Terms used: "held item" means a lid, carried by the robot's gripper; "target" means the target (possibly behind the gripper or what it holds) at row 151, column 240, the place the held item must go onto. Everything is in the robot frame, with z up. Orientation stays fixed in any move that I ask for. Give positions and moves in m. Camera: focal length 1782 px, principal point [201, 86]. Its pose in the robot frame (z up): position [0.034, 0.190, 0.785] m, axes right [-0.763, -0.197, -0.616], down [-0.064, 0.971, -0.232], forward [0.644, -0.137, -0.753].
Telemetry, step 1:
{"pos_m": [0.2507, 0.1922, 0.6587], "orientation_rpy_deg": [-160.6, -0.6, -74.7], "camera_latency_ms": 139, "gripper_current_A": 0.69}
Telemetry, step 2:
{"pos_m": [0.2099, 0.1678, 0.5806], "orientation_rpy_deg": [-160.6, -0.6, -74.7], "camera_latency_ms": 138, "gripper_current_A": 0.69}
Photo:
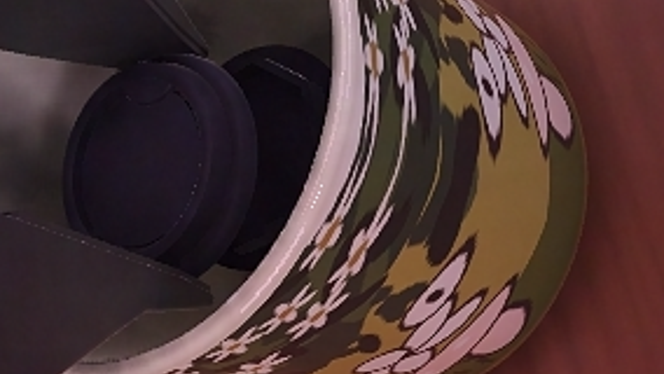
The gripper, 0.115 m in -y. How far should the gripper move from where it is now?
[0.0000, -0.1150, 0.0000]
